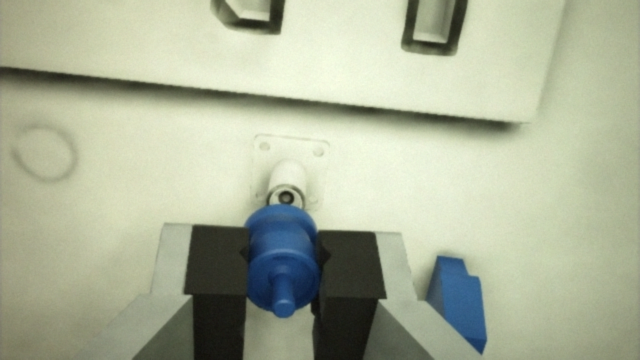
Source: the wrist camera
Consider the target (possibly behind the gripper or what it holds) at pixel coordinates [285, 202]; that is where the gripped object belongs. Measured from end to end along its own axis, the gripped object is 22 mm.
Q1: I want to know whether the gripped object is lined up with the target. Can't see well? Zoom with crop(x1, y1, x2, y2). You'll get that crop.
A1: crop(160, 170, 350, 360)
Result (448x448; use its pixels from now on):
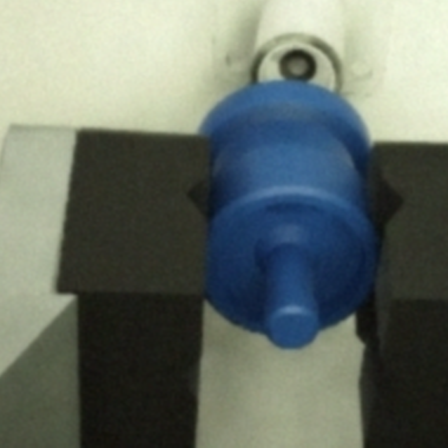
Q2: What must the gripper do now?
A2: Swing the gripped object's tail end 5° left and 3° towards the camera, pivoting on its leading end. Then guide it straight on.
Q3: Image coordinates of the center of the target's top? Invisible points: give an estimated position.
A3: (296, 77)
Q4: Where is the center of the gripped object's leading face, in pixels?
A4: (282, 154)
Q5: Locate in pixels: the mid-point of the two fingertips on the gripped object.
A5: (285, 182)
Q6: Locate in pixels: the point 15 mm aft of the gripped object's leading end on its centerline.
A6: (288, 265)
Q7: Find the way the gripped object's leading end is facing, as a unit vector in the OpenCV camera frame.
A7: [-0.08, -0.46, 0.88]
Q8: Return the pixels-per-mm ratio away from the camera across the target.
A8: 10.0
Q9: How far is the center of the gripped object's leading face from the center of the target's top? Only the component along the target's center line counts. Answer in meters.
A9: 0.0141 m
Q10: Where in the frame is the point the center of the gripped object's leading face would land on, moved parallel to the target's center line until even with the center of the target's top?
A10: (291, 77)
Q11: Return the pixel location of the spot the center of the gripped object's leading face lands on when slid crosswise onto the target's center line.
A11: (287, 154)
